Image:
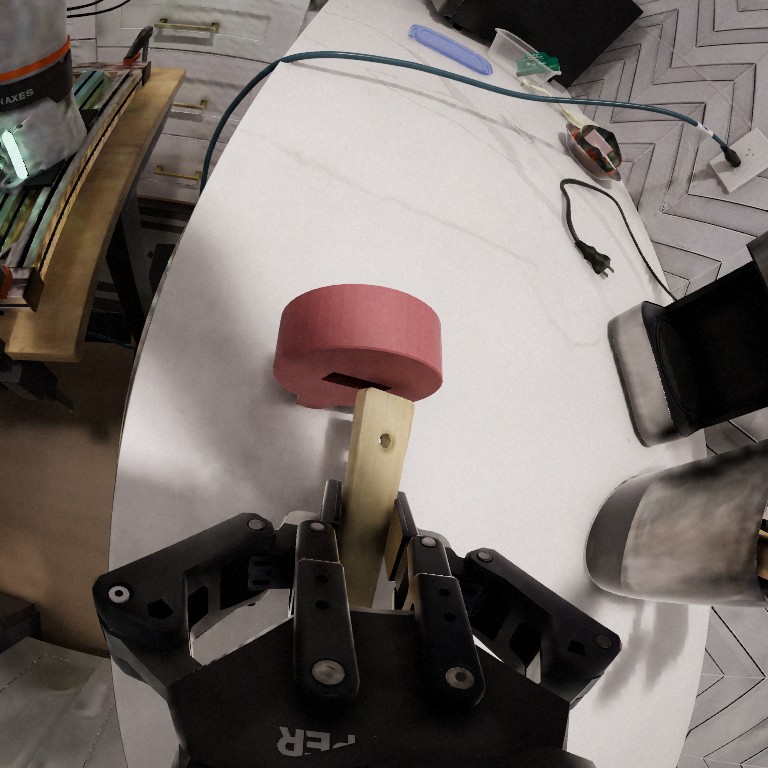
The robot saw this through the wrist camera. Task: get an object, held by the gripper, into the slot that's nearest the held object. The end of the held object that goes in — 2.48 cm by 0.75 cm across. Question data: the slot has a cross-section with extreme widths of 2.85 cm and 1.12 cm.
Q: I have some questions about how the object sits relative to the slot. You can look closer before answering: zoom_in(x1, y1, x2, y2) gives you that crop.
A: zoom_in(240, 300, 530, 590)
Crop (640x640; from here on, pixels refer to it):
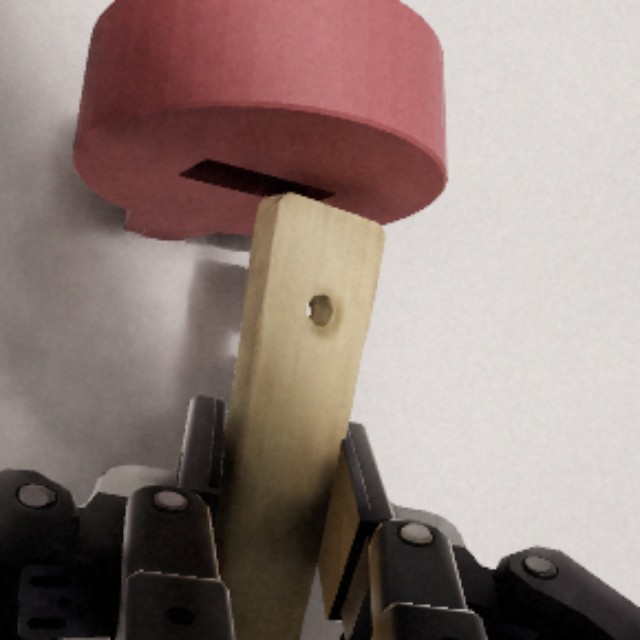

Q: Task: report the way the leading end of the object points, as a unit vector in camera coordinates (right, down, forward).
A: [0.15, -0.95, 0.27]

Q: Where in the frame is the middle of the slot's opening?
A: (258, 184)

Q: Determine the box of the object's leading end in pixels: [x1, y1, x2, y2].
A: [261, 188, 386, 226]

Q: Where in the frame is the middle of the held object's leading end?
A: (325, 208)

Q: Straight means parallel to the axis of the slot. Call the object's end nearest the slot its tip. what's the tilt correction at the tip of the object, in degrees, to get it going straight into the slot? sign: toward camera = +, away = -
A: -4°

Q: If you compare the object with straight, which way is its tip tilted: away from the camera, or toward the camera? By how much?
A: Toward the camera, 4 degrees

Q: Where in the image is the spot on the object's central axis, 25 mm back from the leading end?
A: (304, 341)

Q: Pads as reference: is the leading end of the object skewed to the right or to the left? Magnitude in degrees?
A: 1° left

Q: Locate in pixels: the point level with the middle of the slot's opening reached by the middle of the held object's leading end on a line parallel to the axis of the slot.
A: (325, 191)

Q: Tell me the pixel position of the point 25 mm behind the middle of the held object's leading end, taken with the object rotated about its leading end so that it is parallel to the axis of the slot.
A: (321, 341)

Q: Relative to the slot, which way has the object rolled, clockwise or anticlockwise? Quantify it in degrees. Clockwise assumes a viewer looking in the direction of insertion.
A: 0°

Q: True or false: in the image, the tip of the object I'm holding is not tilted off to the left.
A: True

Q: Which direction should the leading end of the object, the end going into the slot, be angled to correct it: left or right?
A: left
